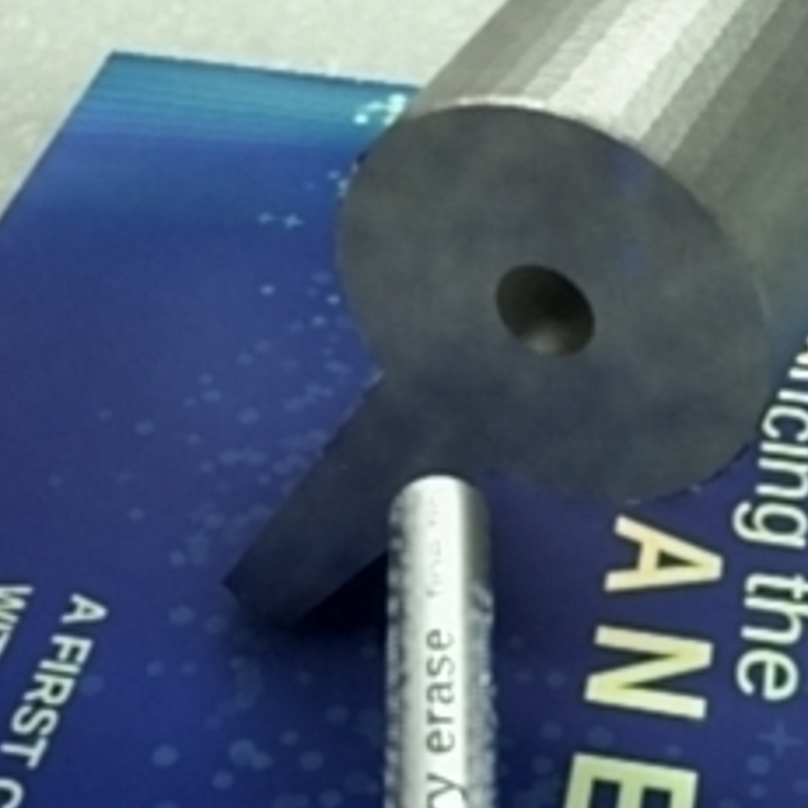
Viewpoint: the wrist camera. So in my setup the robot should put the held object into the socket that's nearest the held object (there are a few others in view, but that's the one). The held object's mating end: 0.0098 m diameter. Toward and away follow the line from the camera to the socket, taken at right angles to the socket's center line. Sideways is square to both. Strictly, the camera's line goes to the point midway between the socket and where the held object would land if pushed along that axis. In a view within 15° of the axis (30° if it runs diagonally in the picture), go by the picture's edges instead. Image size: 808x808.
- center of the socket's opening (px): [544, 310]
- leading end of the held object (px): [439, 509]
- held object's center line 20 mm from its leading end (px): [441, 665]
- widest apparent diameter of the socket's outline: 109 px
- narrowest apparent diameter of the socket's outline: 79 px
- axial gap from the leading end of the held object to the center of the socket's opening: 27.5 mm
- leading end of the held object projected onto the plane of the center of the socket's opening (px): [551, 349]
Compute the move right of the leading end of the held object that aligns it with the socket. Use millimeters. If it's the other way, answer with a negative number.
-3.1
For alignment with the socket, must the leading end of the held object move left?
yes
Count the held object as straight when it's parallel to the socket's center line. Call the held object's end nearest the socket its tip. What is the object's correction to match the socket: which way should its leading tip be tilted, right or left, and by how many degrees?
Right, 24 degrees
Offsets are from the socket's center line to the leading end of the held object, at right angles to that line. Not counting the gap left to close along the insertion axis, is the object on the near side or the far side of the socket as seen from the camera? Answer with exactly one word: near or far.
far
